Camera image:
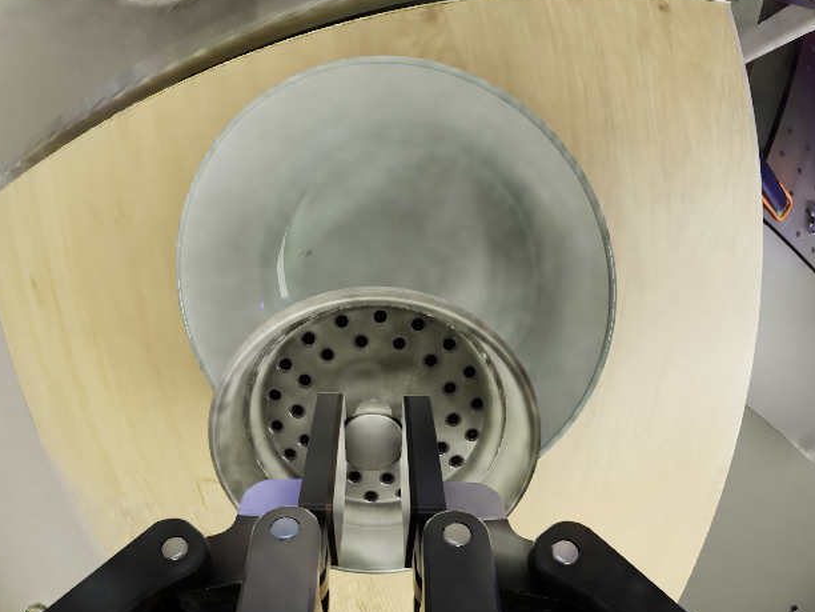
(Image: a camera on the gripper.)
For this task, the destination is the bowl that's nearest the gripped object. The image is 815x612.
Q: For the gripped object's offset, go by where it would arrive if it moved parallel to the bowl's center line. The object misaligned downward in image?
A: Yes
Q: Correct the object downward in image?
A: No
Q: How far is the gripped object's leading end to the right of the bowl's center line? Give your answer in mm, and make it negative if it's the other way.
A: +16.3
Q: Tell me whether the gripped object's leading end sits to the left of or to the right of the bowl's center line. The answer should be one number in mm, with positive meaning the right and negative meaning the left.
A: +16.3
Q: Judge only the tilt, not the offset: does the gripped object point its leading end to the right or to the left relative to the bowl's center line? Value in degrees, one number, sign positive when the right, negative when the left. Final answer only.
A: -16
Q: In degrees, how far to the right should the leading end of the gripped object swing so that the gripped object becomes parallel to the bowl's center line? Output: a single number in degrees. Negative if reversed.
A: +16
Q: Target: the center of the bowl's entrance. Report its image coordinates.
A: (365, 303)
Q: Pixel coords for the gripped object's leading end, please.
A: (375, 414)
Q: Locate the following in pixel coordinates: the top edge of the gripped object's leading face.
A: (378, 301)
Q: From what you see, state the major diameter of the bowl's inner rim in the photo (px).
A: 448
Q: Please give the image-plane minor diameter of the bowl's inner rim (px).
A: 418
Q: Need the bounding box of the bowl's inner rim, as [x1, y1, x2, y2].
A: [178, 61, 610, 499]
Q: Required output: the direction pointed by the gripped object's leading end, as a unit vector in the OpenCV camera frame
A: [0.07, -0.35, 0.93]
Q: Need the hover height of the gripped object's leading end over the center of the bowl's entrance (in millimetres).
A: 41.4
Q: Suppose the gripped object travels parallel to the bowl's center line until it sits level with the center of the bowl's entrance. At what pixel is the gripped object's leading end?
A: (407, 361)
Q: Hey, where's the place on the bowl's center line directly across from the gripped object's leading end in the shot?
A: (320, 340)
